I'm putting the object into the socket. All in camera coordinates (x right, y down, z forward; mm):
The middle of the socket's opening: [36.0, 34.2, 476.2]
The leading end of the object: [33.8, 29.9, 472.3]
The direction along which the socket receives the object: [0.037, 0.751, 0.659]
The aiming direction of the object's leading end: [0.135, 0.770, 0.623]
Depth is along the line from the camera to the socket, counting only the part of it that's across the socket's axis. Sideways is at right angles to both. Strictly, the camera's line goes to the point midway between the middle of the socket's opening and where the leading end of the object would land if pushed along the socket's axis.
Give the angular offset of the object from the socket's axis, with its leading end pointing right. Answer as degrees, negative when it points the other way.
+6

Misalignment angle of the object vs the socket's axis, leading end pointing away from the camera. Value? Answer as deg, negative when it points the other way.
-2

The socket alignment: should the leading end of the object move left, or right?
right

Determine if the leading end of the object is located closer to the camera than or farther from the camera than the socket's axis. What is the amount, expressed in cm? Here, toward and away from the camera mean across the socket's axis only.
0.0 cm
